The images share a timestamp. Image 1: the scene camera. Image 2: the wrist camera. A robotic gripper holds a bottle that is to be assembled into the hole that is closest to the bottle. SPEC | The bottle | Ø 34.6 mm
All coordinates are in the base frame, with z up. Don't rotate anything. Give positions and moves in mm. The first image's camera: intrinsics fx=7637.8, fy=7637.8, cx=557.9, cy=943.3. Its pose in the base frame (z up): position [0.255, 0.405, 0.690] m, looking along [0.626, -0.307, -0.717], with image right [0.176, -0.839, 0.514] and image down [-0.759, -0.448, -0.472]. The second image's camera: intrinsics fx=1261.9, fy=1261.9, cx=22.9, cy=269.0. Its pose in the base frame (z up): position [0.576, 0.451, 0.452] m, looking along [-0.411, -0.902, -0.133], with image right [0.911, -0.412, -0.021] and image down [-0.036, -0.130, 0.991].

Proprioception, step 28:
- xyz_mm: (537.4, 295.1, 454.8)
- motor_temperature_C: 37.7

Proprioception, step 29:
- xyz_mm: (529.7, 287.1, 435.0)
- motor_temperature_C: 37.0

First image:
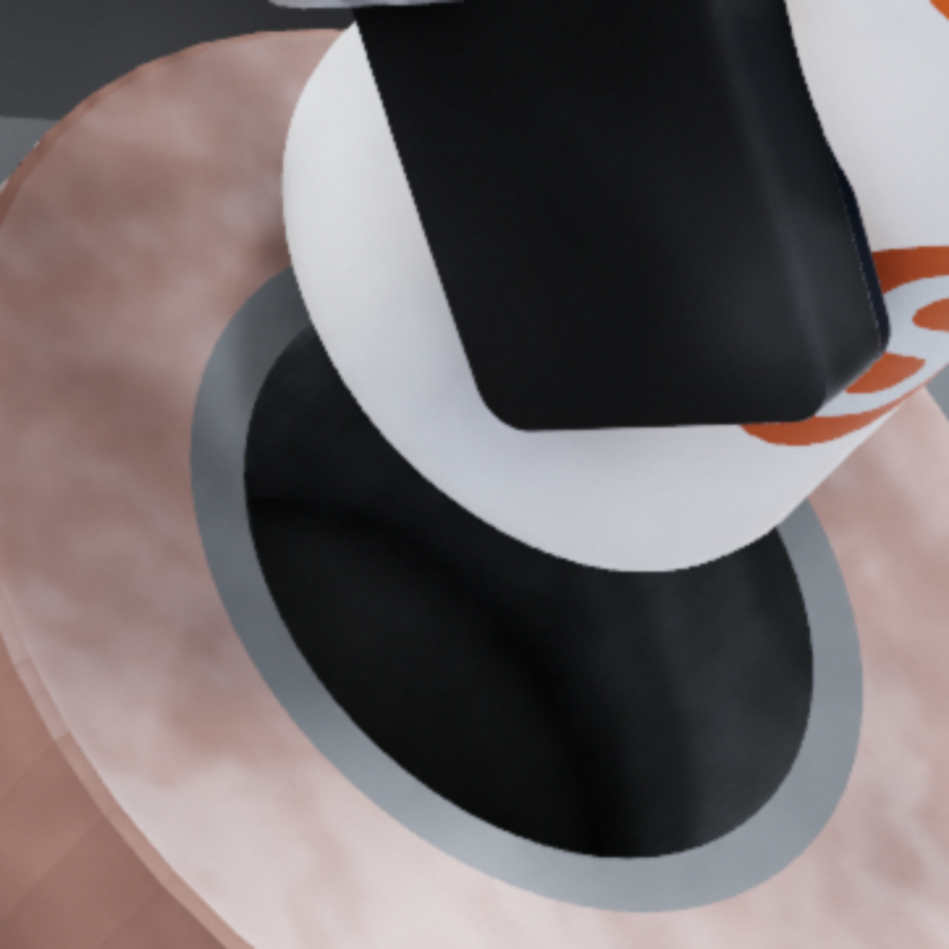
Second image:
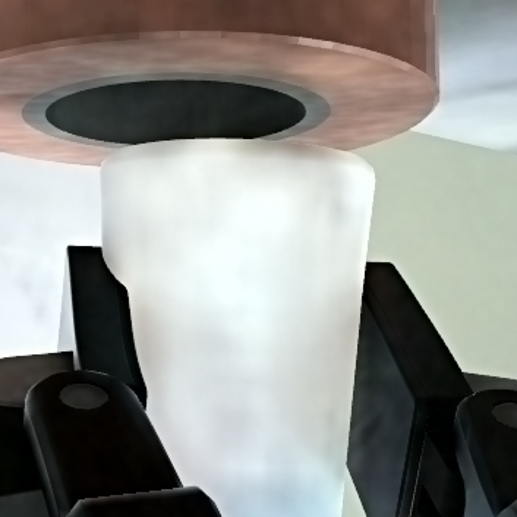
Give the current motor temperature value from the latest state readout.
37.0 C
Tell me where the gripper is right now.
(529.7, 287.1, 435.0)
